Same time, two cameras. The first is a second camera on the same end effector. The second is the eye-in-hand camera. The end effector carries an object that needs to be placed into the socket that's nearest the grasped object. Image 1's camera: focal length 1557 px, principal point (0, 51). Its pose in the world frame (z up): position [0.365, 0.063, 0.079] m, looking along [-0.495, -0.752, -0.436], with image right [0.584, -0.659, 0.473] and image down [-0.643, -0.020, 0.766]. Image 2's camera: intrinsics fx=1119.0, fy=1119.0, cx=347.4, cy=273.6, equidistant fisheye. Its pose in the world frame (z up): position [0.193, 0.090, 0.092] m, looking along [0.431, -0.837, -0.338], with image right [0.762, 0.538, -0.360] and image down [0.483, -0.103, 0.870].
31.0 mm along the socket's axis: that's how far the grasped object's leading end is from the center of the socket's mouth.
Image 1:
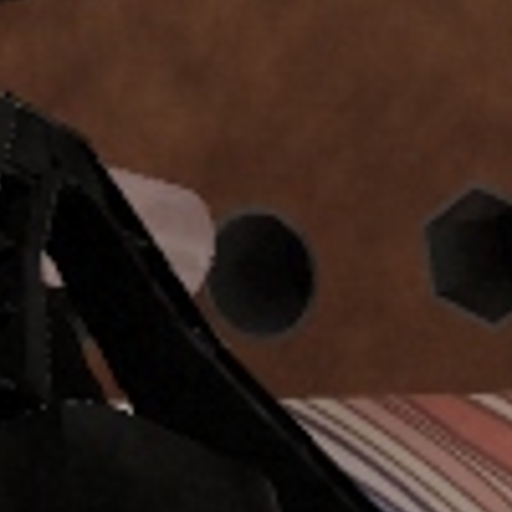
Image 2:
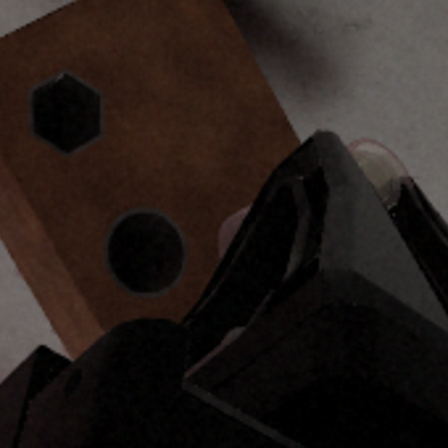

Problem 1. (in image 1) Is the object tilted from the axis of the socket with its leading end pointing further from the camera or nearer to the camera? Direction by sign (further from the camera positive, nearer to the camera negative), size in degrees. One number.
-5
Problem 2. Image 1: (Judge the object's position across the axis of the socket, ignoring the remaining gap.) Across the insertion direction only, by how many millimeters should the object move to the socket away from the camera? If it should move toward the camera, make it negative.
+7 mm
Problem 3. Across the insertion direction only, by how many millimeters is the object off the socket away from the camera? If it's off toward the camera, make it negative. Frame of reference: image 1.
-7 mm
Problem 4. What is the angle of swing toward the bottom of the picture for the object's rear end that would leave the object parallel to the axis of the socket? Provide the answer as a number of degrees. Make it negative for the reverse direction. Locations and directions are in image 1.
+15
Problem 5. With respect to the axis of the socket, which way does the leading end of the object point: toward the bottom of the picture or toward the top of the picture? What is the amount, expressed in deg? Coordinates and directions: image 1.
15 degrees down
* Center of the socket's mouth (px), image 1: (257, 274)
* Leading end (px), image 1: (166, 247)
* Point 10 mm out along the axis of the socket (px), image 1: (218, 281)
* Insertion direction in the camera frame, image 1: [0.66, 0.02, 0.75]
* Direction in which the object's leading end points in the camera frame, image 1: [0.74, 0.25, 0.63]
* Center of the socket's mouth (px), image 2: (146, 252)
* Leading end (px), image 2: (250, 251)
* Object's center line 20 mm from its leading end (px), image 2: (317, 214)
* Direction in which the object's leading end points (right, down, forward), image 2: [-0.65, 0.31, 0.70]
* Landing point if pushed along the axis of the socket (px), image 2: (183, 269)
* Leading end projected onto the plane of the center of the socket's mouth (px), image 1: (297, 230)
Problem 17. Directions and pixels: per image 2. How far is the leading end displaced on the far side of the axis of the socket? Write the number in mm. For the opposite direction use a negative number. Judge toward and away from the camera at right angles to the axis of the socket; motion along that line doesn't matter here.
+7
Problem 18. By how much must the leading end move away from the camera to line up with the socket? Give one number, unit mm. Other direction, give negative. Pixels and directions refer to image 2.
-7
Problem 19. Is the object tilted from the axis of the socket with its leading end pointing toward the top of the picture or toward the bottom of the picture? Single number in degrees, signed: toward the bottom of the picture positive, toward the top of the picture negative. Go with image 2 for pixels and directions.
+9
